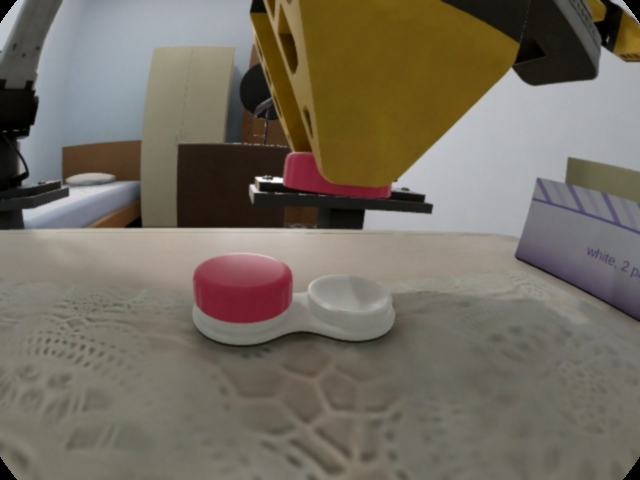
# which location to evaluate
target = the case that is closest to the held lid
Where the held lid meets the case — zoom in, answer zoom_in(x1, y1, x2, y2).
zoom_in(150, 100, 420, 370)
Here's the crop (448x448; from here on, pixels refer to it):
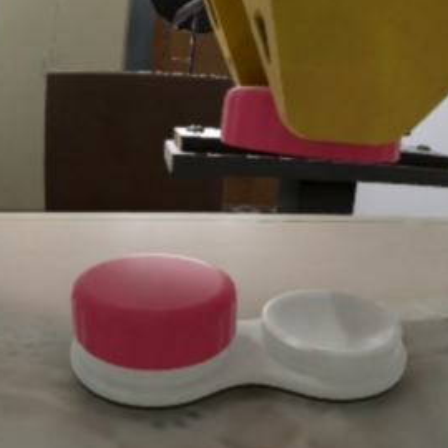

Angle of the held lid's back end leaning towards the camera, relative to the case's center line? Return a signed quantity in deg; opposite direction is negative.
0

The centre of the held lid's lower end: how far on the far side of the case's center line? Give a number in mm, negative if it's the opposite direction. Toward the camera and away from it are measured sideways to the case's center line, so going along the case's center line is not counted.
-3

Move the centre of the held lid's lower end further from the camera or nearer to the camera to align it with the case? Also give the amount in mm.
Further, 3 mm

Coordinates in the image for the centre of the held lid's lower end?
[309, 148]

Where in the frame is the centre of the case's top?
[333, 317]

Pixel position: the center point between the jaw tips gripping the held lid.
[315, 132]

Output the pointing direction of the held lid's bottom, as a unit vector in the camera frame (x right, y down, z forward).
[-0.10, 0.96, 0.27]

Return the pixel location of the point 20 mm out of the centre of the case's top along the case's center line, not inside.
[348, 212]

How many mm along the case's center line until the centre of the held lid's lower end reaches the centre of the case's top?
30 mm

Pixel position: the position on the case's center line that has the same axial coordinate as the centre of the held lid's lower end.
[356, 152]

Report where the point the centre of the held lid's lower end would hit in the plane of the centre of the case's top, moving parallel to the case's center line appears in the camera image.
[290, 319]
